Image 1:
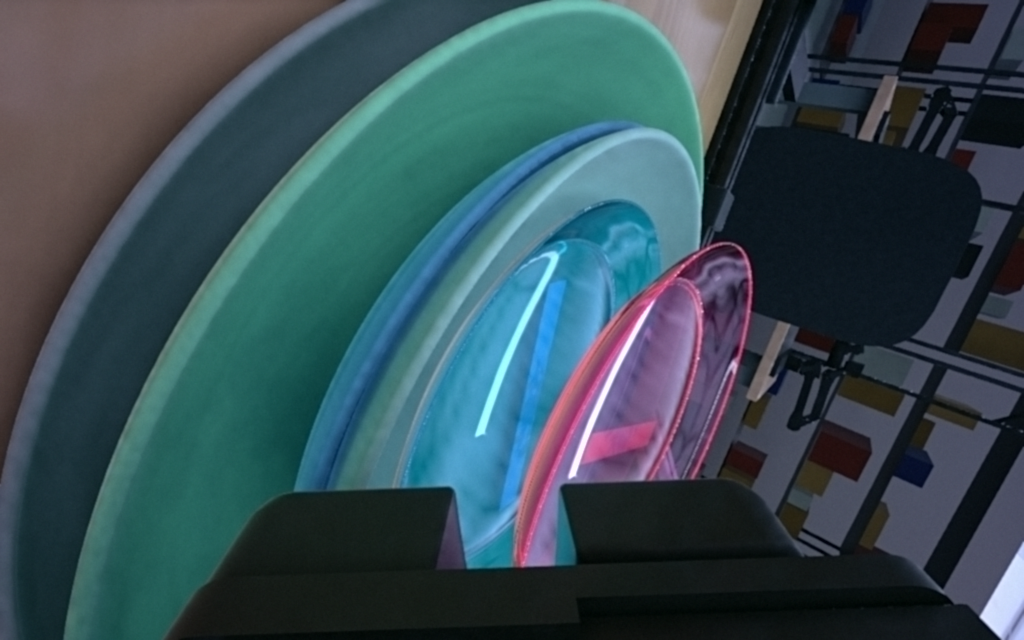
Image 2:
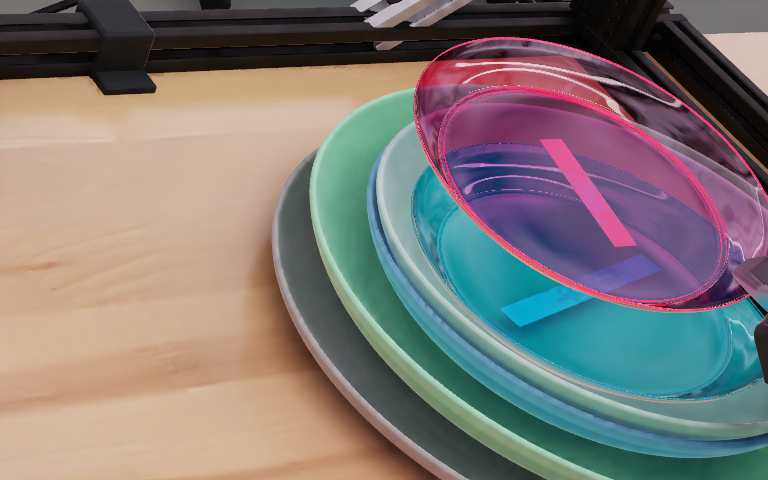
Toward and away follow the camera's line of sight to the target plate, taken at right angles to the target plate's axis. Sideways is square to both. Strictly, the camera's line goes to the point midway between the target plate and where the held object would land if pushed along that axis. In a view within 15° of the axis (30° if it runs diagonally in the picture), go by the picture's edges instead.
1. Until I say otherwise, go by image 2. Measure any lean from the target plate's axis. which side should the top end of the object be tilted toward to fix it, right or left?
left
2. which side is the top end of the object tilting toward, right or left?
right
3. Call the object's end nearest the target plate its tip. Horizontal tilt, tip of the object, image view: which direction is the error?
Left
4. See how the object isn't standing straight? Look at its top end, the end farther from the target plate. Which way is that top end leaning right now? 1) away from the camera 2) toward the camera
2
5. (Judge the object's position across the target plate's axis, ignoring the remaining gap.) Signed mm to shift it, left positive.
-22.0 mm
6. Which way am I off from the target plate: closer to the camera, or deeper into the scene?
Deeper into the scene.
